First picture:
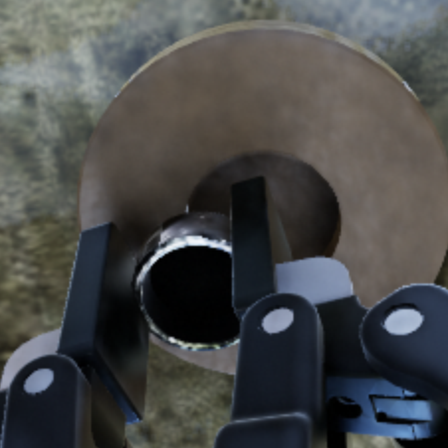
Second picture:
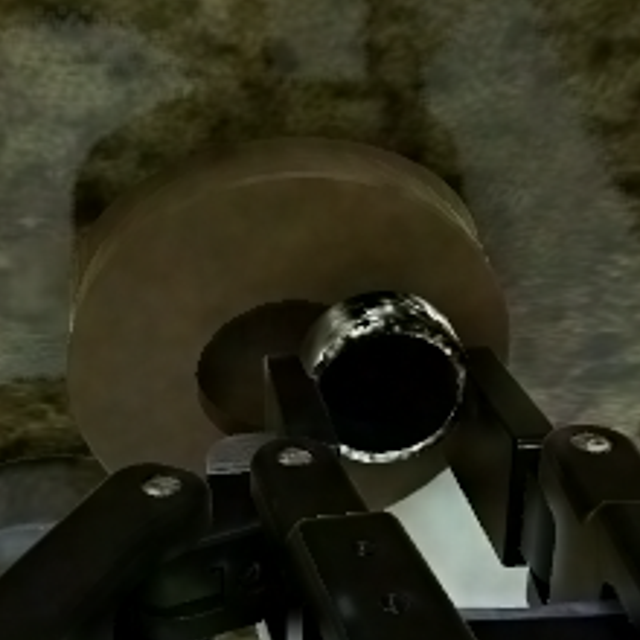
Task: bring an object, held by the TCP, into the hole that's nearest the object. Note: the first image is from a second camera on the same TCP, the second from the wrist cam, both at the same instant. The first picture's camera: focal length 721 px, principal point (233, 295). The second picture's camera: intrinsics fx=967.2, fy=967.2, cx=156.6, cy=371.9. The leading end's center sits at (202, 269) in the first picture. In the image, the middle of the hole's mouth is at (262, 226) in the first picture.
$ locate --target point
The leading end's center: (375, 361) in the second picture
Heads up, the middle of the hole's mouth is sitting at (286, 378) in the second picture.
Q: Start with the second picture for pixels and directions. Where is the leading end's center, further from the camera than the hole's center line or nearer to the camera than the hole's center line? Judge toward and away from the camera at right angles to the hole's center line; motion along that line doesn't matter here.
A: nearer
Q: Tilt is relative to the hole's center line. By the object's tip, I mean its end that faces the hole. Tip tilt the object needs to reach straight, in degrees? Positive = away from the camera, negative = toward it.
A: -3.3°
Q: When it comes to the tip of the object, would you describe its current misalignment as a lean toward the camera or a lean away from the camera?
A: Away
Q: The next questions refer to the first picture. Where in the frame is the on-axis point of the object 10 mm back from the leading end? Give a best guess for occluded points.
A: (199, 293)
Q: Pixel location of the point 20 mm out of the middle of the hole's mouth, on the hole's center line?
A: (261, 270)
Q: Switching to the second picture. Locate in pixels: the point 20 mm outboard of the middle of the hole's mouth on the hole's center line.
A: (301, 449)
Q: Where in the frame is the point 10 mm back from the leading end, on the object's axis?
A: (386, 392)
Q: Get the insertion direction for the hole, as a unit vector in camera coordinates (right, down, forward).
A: [-0.01, -0.58, 0.82]
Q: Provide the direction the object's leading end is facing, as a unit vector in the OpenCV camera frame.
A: [0.01, -0.53, 0.85]
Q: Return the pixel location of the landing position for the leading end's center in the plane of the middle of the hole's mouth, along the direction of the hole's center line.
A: (372, 352)
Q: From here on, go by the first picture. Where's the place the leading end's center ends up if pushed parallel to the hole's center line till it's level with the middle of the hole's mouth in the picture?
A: (203, 263)
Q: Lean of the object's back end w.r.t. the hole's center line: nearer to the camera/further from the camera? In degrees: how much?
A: further, 2.3°
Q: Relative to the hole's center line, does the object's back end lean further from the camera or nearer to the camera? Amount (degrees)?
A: further, 2.3°
